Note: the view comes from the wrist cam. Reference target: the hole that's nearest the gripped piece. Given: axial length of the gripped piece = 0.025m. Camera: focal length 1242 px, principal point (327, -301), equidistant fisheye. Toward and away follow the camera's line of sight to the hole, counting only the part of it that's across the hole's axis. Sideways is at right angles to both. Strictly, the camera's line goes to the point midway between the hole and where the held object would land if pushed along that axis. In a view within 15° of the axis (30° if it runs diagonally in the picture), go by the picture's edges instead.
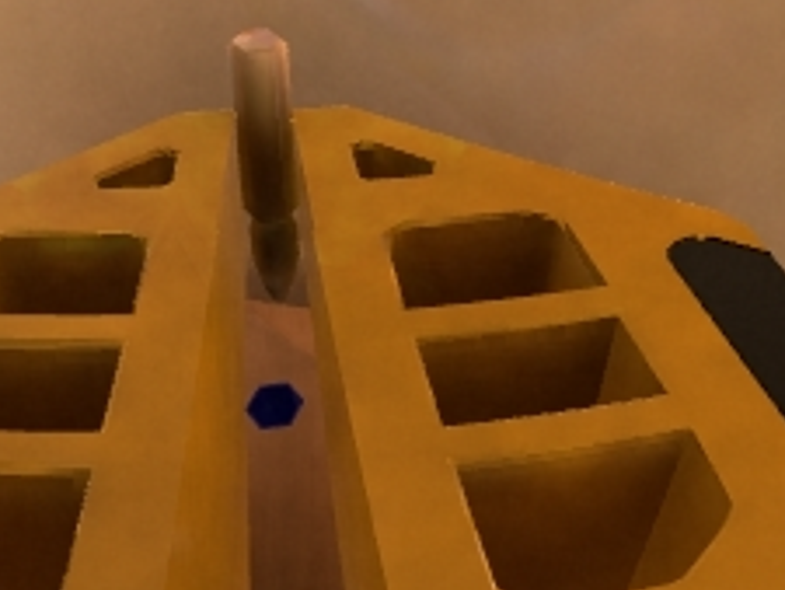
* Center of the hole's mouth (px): (274, 405)
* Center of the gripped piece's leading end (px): (279, 294)
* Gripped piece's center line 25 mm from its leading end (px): (256, 41)
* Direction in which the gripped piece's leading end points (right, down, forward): [0.05, 0.97, 0.24]
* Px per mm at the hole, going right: 10.3
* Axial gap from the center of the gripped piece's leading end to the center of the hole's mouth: 21 mm
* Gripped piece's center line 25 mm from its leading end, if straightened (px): (197, 99)
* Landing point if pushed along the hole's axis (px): (330, 408)

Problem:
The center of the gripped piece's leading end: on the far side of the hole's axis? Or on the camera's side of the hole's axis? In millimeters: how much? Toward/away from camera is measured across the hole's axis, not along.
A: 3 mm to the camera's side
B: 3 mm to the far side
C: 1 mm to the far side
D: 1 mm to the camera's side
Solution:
A

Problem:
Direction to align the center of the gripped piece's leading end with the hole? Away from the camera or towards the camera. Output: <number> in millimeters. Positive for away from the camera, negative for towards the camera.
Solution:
3

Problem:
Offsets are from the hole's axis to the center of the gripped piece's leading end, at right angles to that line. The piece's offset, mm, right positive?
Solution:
5 mm

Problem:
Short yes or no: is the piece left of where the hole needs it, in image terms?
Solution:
No

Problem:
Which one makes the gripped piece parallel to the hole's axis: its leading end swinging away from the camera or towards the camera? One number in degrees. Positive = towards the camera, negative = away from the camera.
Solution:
-10.7
